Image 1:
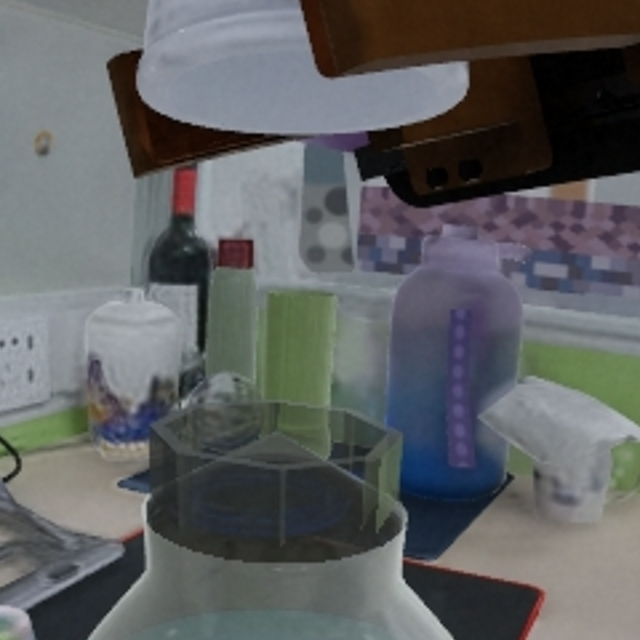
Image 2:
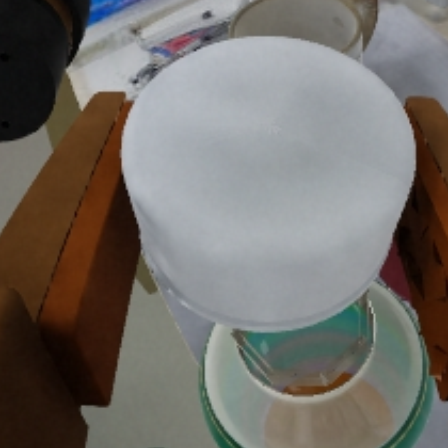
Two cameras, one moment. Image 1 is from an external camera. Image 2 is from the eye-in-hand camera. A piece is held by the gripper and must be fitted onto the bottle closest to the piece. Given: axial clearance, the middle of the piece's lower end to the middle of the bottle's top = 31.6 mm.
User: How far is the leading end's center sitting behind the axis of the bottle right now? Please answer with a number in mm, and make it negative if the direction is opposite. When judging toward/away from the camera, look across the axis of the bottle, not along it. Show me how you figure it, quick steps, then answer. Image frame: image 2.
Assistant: Image 2: leading end at (266, 213), bottle at (300, 311)
Image 1: leading end at (302, 97), bottle at (277, 428)
Let g be the gap along the axis, d the offset away from image 2's camera, and s the offset to the right in image 2
s ≈ -1.5 mm
In image 2 it looks 12.4 mm out along the axis: 0.37 g + 0.93 d + 0.02 s = 12.4
In image 1 it looks 30.0 mm out along the axis: 0.96 g - 0.17 d + 0.2 s = 30.0
Solving: g = 31.7 mm, d = 0.8 mm
Answer: 0.8
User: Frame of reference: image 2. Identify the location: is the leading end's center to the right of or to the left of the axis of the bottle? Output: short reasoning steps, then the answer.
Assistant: Leading end at (266, 213), bottle at (300, 311)
Gap along the axis ≈ 31.6 mm
Pushed straight on, it lands at (290, 309)
Its miss has a component of 8.8 px to the left
Scale that way ≈ 5.78 px/mm
Offset = 8.8 / 5.78 = 1.5 mm
Answer: left
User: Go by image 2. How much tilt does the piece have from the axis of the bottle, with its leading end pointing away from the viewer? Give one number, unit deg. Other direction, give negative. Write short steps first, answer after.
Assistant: If it were straight, the piece would be seen about 33° from end-on
It's seen about 32° from end-on
Its top leans 33 - 32 = 1° toward the viewer, so its leading end points away from the viewer
Answer: 1
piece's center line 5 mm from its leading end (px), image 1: (303, 46)
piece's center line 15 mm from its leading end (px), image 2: (269, 131)
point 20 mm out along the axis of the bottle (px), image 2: (289, 260)
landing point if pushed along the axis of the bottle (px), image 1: (280, 433)
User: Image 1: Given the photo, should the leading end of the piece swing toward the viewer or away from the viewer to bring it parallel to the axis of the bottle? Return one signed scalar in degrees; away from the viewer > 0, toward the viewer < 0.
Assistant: 8
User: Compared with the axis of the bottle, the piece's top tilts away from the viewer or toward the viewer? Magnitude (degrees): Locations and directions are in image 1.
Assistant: away, 8°
